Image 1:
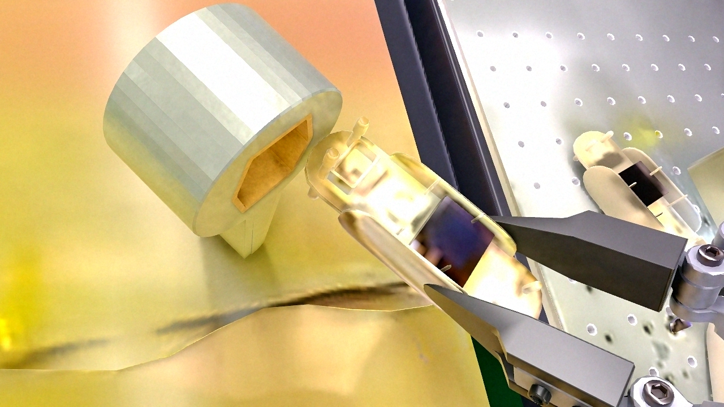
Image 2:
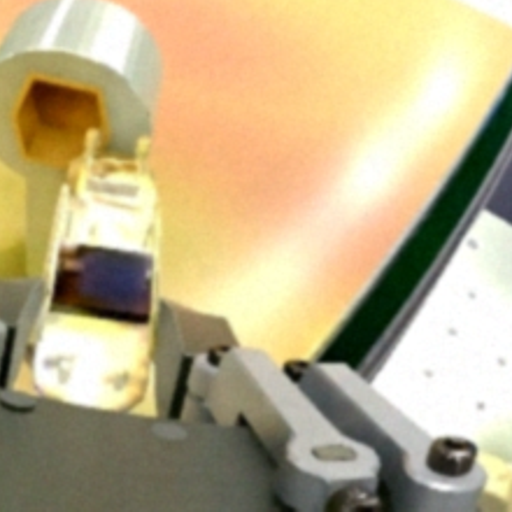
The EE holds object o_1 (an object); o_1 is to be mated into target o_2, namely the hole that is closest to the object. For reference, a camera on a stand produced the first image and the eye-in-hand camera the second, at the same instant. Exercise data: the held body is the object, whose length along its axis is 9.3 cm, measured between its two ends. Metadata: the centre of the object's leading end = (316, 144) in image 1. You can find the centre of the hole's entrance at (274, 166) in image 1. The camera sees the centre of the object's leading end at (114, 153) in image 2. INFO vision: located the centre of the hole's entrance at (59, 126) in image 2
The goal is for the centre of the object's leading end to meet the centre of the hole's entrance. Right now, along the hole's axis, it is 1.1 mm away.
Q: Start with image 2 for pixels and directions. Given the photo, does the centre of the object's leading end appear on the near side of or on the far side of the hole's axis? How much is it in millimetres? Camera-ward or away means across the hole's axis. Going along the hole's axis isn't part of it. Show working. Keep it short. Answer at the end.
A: Image 2: leading end at (114, 153), hole at (59, 126)
Image 1: leading end at (316, 144), hole at (274, 166)
Let g be the gap along the axis, d the offset away from image 2's camera, and s the offset to the right in image 2
s ≈ 19.7 mm
In image 2 it looks 2.6 mm out along the axis: 0.66 g + 0.75 d - 0.05 s = 2.6
In image 1 it looks 4.5 mm out along the axis: 0.96 g + 0.23 d + 0.13 s = 4.5
Solving: g = 1.1 mm, d = 3.8 mm
=> far side, 3.8 mm
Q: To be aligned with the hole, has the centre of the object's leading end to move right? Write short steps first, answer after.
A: Leading end at (114, 153), hole at (59, 126)
Gap along the axis ≈ 1.1 mm
Pushed straight in, it lands at (114, 151)
Its miss has a component of 60.1 px right
Scale that way ≈ 3.05 px/mm
Offset = 60.1 / 3.05 = 19.7 mm
=> no
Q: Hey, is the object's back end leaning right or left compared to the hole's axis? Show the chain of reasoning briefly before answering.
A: Leading end at (114, 153)
50 mm back along its center line: (101, 275)
If it were straight, that would be at (83, 270)
The difference has a component of 18.8 px right
At about 3.66 px/mm, that's 18.8 / 3.66 = 5.1 mm
Its back end leans asin(5.1 / 50) = 6° that way, so its leading end points left
=> right
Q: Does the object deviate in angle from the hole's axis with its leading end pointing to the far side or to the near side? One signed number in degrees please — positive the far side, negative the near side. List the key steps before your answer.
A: If it were straight, the object would be seen about 42° from end-on
It's seen about 43° from end-on
Its back end leans 43 - 42 = 1° to the far side, so its leading end points to the near side
=> -1
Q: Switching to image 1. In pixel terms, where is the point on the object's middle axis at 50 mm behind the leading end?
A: (433, 239)
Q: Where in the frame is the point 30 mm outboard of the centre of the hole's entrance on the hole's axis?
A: (344, 235)
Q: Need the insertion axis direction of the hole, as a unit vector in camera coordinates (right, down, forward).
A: [-0.72, -0.69, 0.09]
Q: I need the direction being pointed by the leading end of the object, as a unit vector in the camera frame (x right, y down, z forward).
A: [-0.77, -0.63, 0.02]
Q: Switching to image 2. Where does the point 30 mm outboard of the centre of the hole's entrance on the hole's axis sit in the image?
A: (36, 188)
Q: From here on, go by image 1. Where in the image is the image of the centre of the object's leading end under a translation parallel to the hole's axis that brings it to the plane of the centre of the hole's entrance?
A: (314, 141)
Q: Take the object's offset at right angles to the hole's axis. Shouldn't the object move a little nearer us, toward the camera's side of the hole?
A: Yes
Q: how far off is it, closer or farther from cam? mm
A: farther, 13.8 mm
